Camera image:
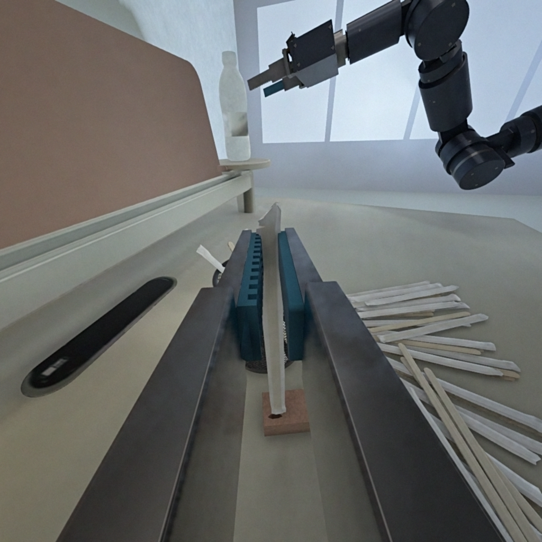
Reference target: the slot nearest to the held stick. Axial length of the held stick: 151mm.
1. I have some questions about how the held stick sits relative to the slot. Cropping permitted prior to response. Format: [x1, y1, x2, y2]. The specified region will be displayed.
[230, 370, 330, 470]
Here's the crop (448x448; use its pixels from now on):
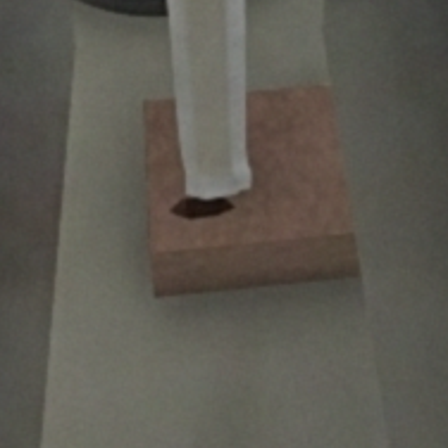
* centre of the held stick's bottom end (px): (218, 190)
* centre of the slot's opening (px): (202, 206)
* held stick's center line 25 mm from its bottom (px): (213, 108)
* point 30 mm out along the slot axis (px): (199, 115)
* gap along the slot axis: 17.4 mm
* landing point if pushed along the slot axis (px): (219, 240)

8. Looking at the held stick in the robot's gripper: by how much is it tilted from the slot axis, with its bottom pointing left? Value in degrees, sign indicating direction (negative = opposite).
-1

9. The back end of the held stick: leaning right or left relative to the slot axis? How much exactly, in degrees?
1° left

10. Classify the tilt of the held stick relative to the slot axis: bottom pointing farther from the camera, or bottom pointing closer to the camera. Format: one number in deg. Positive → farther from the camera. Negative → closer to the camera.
0

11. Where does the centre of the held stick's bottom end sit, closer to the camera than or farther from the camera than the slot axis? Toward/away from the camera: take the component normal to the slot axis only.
closer
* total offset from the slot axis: 5.9 mm
